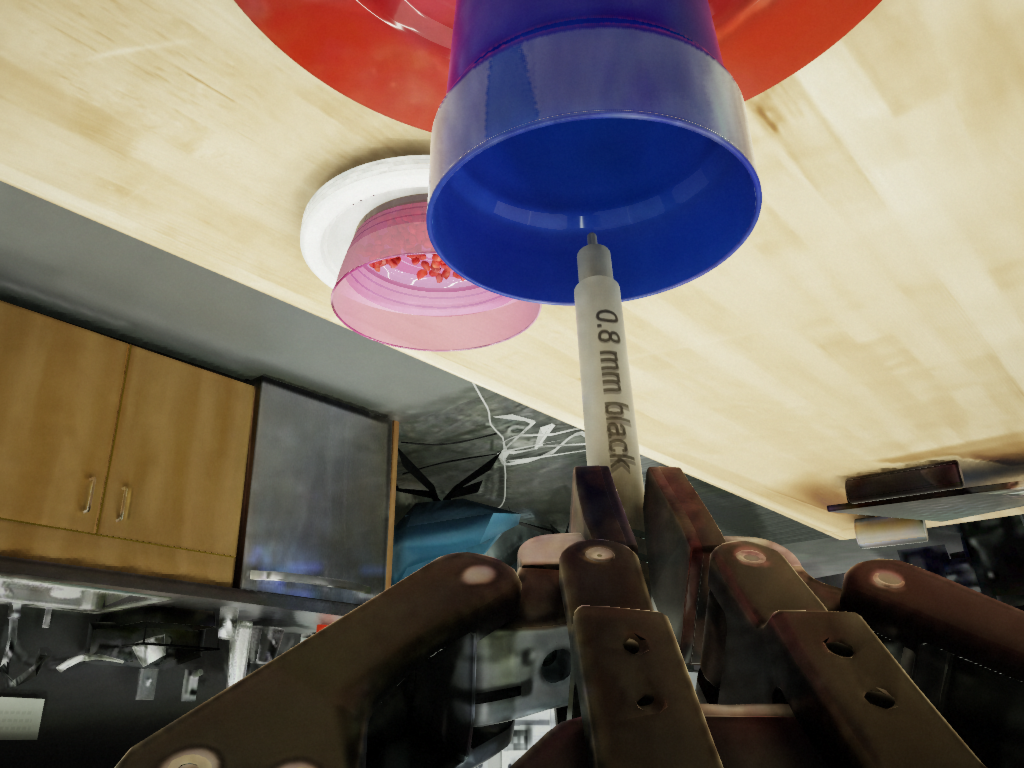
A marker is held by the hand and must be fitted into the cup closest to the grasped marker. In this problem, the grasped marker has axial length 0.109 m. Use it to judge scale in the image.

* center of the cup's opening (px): (591, 225)
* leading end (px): (591, 233)
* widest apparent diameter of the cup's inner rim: 326 px
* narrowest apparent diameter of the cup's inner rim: 180 px
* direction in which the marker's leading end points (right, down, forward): [-0.01, -0.81, 0.59]
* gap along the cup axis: 2.3 mm
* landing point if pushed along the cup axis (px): (591, 226)
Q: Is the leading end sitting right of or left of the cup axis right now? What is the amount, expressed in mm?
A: 0.2 mm left
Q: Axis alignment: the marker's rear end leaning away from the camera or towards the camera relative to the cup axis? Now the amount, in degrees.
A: 13 degrees towards
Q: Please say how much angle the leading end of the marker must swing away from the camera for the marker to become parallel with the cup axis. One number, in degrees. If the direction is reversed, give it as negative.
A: -13
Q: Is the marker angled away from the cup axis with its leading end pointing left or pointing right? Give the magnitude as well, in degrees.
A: 1 degree left
